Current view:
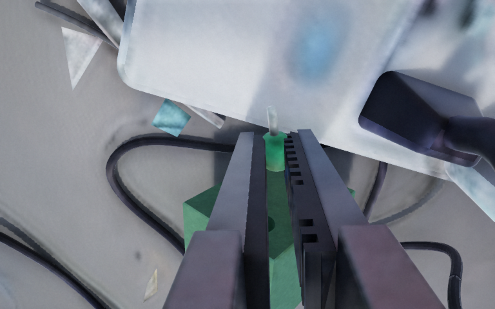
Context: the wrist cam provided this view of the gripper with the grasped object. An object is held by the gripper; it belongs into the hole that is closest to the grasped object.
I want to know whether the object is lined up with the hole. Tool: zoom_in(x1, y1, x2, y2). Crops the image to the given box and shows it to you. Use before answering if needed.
zoom_in(170, 80, 370, 280)
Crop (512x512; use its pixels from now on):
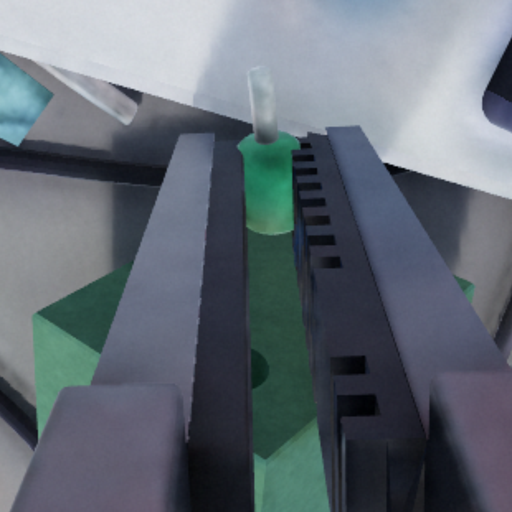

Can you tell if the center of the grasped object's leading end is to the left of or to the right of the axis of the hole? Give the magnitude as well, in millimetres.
3 mm right

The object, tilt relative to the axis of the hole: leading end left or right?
right

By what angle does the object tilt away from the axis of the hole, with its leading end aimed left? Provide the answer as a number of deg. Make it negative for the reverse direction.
-10

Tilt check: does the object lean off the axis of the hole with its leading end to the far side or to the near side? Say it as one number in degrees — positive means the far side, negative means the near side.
0

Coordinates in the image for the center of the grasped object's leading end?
(275, 220)

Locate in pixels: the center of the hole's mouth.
(231, 367)

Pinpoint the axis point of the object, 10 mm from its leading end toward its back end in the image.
(266, 132)

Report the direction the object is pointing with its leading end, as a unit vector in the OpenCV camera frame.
[0.13, 0.88, 0.45]

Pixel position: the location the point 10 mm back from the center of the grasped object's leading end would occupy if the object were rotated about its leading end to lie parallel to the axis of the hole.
(283, 132)

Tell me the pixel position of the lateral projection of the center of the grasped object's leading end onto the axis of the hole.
(242, 219)

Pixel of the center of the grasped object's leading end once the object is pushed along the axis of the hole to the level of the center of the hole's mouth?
(261, 368)
